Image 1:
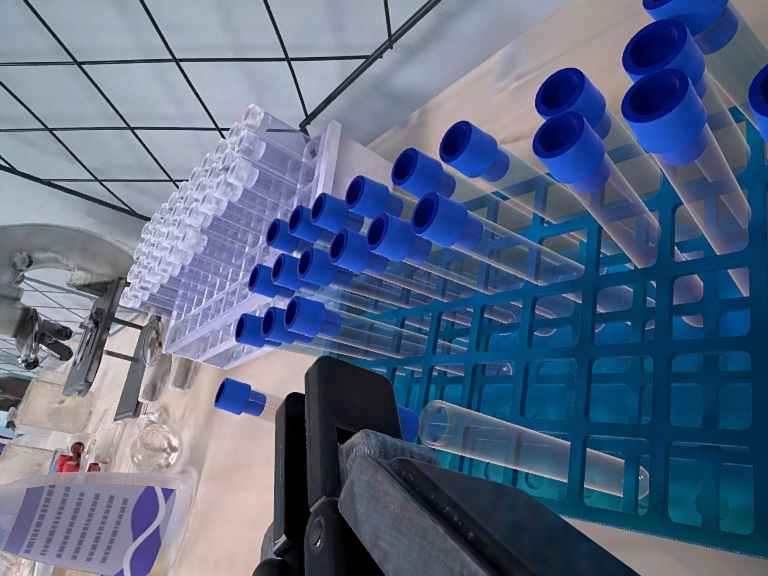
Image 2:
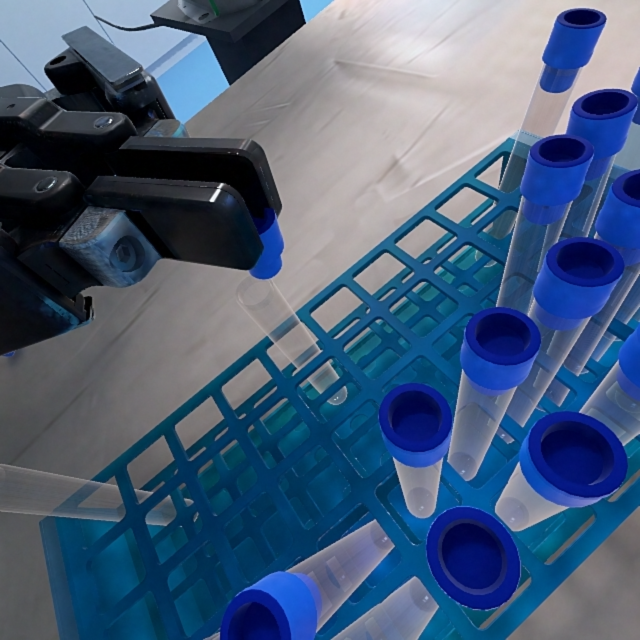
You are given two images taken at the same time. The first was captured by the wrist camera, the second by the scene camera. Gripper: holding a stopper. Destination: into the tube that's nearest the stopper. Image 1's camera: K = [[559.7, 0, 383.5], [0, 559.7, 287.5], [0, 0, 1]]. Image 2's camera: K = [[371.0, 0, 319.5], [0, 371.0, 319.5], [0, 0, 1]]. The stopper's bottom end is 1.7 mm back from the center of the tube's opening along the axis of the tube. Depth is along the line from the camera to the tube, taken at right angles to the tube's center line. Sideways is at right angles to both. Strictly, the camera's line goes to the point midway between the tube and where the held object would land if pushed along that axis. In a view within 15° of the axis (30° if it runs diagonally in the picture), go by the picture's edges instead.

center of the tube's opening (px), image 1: x=433, y=422
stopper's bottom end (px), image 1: x=409, y=430
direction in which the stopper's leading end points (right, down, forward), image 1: [0.84, 0.40, 0.37]
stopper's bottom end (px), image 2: x=265, y=267
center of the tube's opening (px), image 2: x=254, y=290
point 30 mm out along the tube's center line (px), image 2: x=194, y=216
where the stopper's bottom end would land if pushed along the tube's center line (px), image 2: x=268, y=270
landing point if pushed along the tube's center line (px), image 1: x=414, y=431
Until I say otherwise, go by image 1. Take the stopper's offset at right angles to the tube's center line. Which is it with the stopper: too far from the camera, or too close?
Too far from the camera, 6 mm.
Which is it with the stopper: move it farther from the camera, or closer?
Move it closer to the camera, 6 mm.
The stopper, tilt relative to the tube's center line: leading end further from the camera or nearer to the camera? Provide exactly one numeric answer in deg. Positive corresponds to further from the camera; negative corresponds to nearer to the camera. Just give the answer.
-10
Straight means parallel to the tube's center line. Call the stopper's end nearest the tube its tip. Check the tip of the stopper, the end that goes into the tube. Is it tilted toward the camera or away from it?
Toward the camera
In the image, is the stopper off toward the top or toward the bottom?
Bottom
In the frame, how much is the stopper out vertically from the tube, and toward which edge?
3 mm, toward the bottom edge
